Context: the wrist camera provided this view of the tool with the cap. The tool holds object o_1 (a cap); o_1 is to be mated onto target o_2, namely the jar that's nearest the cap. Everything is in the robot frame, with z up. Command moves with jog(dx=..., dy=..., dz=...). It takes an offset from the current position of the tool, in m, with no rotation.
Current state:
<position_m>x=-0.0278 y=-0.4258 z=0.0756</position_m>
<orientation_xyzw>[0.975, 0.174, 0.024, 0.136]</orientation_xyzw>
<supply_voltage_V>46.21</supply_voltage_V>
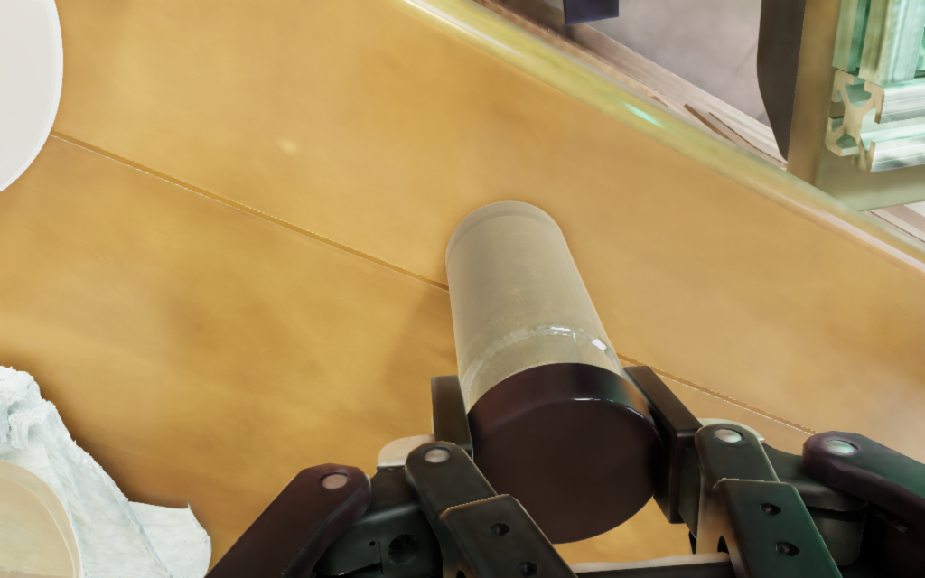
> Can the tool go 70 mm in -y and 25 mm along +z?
jog(dx=0.0000, dy=-0.0700, dz=0.0250)
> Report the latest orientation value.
[0.975, 0.174, 0.024, 0.136]
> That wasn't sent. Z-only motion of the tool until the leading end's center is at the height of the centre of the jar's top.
jog(dx=0.0000, dy=0.0000, dz=-0.0073)
